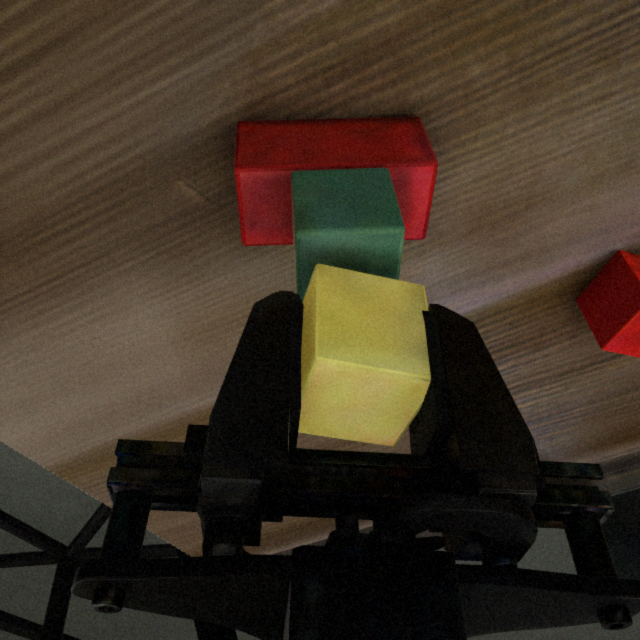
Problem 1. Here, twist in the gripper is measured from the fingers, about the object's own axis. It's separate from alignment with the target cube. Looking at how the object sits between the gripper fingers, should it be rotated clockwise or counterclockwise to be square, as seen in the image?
Counterclockwise
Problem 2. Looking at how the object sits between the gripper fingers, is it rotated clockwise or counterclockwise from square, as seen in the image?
Clockwise
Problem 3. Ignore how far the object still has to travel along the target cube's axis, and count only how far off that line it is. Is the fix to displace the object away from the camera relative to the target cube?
No
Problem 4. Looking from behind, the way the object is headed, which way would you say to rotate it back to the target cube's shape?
Counterclockwise.
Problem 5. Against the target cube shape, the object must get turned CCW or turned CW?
CCW
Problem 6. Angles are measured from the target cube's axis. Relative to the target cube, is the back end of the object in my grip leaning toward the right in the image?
No
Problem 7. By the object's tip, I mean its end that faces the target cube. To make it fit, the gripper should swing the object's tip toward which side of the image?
Left
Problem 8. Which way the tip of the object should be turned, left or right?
It should be turned to the left.
